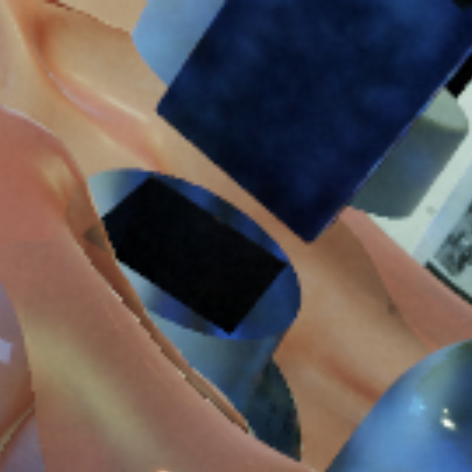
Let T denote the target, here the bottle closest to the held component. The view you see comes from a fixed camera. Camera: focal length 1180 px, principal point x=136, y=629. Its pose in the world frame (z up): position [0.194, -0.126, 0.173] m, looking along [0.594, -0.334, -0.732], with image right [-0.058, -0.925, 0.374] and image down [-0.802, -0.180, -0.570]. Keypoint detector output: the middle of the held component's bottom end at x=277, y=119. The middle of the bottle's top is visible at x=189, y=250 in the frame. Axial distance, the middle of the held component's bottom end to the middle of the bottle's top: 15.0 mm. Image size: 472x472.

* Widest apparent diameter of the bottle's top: 256 px
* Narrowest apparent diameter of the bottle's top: 134 px
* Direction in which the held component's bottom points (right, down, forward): [-0.47, 0.67, 0.58]
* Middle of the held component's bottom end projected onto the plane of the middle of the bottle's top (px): x=224, y=222

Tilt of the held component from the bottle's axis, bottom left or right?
Left

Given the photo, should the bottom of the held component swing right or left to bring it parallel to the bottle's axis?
Right

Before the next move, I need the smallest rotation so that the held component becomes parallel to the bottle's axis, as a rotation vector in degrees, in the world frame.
[-7, -10, 0]

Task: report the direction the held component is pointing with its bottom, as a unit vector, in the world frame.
[-0.17, 0.13, -0.98]

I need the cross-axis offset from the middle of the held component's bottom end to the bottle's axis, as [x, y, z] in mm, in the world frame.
[-8.7, 5.7, 0.0]

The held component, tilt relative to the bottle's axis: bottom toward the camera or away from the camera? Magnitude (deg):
12 degrees toward

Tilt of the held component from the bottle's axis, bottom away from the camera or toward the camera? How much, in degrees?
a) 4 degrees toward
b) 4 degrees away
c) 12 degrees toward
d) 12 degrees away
c

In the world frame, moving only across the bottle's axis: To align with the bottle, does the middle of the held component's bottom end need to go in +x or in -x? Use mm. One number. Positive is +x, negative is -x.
-8.7

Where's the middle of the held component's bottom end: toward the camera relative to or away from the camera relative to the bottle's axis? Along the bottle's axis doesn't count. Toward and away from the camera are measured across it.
Away

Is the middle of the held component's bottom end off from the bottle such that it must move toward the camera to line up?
Yes

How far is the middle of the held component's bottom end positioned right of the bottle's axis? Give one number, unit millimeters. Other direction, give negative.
2.2

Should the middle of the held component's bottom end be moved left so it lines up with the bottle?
Yes
